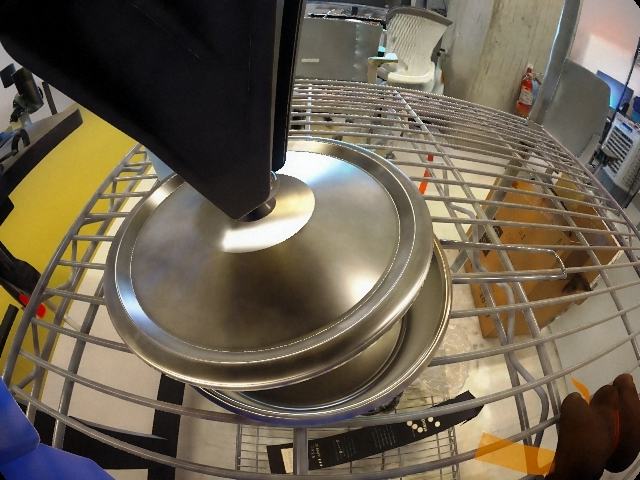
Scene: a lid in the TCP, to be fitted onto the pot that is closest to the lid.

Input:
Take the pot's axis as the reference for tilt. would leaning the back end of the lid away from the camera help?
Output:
no

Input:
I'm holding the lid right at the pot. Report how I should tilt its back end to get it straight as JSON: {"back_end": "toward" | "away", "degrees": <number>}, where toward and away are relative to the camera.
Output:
{"back_end": "toward", "degrees": 3}

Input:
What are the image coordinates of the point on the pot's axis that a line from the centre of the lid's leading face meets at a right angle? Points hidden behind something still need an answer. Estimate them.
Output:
(298, 229)

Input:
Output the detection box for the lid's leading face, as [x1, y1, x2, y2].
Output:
[129, 151, 403, 359]

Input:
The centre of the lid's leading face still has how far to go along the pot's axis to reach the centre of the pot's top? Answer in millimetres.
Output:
10 mm

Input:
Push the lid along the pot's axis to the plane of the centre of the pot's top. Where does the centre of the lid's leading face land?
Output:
(259, 240)

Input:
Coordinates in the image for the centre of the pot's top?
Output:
(299, 252)

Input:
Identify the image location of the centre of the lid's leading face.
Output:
(255, 218)

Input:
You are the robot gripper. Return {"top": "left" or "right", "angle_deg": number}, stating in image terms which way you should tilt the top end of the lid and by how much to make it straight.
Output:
{"top": "right", "angle_deg": 6}

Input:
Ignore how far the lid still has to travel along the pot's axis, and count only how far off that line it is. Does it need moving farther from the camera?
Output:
No.

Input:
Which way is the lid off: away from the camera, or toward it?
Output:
away

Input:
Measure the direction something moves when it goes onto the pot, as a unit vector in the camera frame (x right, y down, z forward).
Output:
[-0.05, 0.67, 0.74]

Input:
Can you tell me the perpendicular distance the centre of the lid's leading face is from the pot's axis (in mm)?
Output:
14 mm
